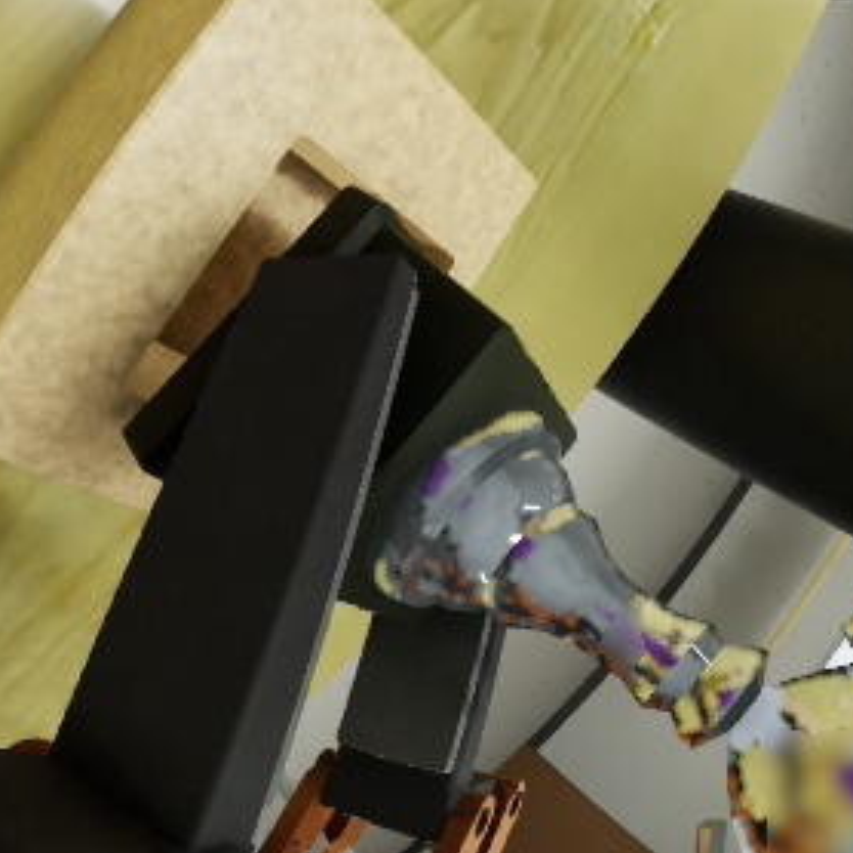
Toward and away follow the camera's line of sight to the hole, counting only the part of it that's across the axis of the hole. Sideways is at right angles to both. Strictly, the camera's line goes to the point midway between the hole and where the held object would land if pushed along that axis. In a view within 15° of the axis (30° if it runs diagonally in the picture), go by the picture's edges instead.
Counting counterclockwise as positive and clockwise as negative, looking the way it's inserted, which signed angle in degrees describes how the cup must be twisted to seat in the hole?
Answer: 10°

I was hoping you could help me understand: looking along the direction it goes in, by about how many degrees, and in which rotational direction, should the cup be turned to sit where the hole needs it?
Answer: 10° counterclockwise

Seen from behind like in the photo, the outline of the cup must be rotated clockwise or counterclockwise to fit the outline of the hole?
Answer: counterclockwise

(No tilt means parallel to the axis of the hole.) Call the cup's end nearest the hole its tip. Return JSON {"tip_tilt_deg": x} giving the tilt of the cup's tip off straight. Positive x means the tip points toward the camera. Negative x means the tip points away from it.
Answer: {"tip_tilt_deg": 5}

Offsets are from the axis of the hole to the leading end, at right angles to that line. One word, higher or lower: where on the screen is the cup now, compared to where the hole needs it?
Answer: lower
